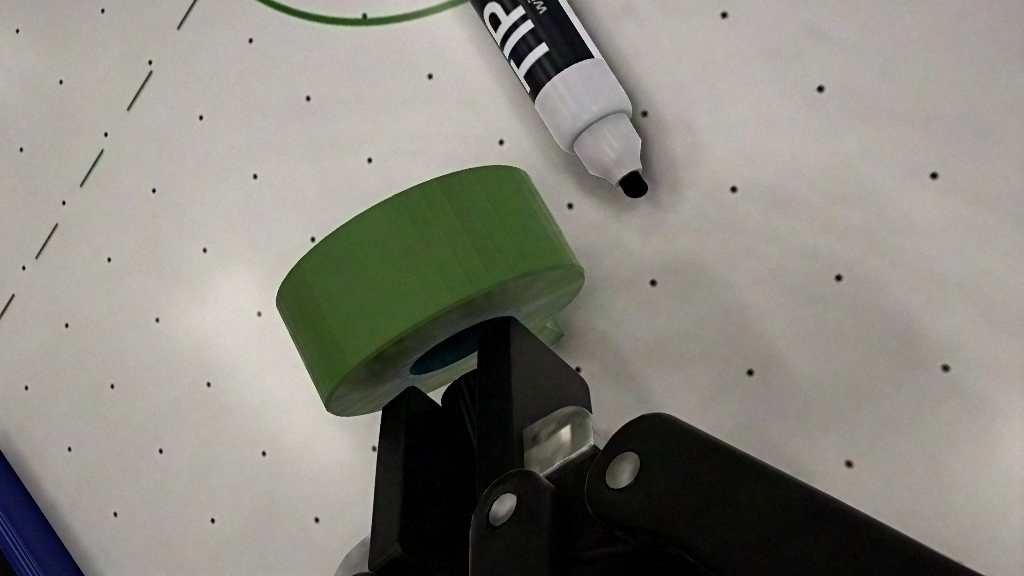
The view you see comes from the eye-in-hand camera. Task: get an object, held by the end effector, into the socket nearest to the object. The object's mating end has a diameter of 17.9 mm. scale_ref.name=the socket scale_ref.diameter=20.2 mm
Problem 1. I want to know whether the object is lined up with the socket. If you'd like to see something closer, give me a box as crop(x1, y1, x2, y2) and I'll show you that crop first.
crop(370, 260, 550, 440)
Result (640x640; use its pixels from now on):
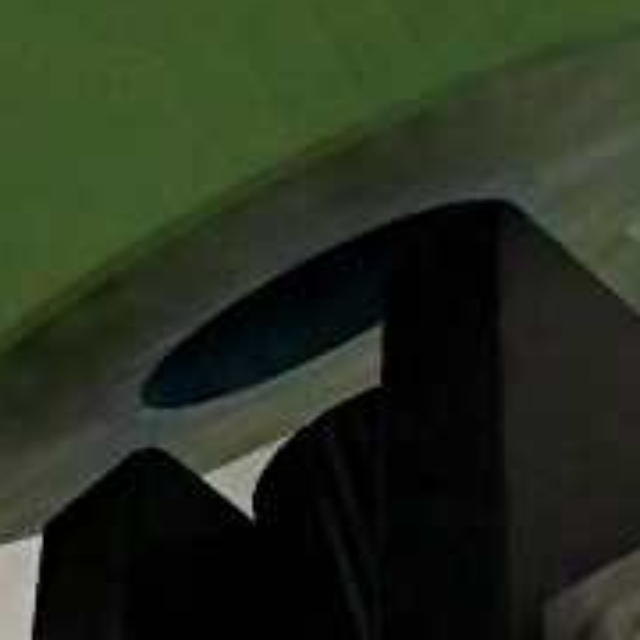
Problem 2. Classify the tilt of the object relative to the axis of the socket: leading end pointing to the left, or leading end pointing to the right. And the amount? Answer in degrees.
7° right
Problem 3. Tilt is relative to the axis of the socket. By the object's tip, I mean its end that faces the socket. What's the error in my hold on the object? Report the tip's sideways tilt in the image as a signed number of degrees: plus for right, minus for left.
7°
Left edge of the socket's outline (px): (141,403)
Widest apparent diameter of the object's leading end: 327 px
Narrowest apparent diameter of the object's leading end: 150 px
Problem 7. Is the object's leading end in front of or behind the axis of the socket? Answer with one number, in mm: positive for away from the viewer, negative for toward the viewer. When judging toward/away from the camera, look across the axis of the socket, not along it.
0.1
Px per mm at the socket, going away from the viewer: 4.5
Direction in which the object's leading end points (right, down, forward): [-0.33, -0.78, 0.53]
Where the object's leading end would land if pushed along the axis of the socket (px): (325,305)
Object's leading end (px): (404,453)
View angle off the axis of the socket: 77°
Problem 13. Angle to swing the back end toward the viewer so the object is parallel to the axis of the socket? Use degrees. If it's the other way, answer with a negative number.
-17
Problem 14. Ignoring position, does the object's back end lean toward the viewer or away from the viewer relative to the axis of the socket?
Toward
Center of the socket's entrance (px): (322,306)
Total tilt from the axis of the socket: 19°
